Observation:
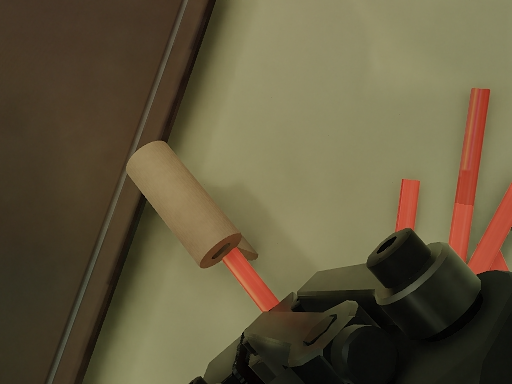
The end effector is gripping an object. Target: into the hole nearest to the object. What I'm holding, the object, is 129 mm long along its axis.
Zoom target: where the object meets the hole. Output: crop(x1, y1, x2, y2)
crop(190, 200, 300, 310)
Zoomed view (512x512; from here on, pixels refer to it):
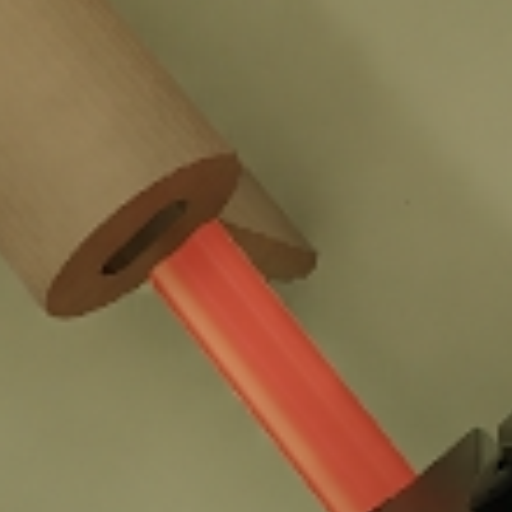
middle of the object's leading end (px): (183, 250)
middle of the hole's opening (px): (144, 237)
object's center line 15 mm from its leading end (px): (310, 414)
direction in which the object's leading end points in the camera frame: [-0.60, -0.71, 0.35]
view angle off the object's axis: 73°
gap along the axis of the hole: 1.9 mm
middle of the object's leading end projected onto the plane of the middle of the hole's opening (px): (167, 230)
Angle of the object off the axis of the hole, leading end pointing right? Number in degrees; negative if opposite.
1
